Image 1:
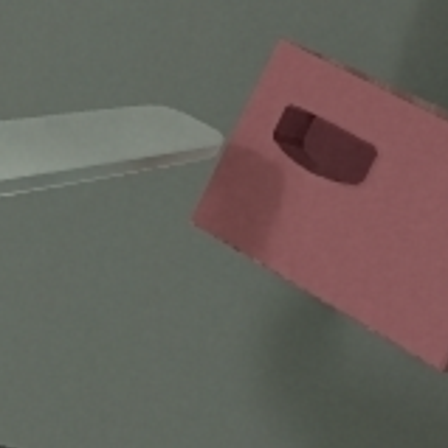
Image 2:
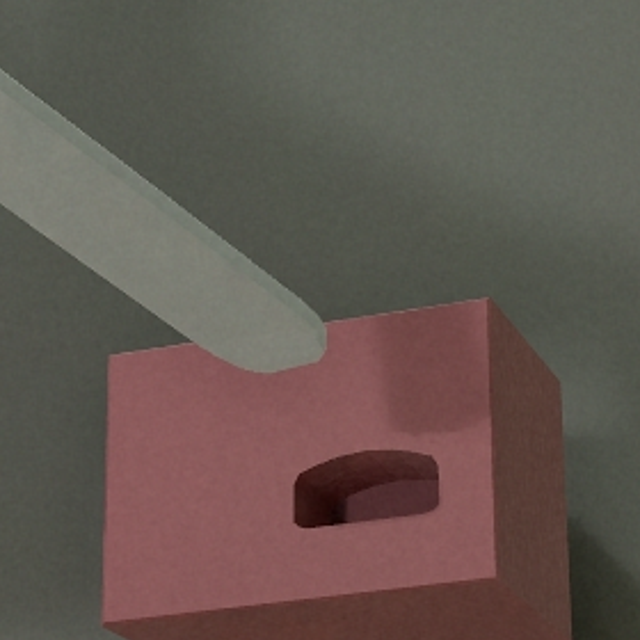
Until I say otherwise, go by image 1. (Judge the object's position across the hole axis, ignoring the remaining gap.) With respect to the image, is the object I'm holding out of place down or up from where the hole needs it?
down
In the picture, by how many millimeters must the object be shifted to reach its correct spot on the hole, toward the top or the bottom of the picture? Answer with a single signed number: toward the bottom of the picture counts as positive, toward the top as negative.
-2 mm
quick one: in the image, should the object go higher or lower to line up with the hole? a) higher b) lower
a
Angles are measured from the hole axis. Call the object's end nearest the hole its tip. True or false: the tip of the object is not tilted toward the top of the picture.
False
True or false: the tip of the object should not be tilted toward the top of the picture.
True
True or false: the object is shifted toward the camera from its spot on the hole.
False
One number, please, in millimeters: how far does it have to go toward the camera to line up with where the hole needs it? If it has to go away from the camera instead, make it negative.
+5 mm
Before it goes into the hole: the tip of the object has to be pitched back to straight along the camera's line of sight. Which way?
Toward the lens
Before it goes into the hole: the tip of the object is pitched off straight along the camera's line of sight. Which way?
Away from the lens
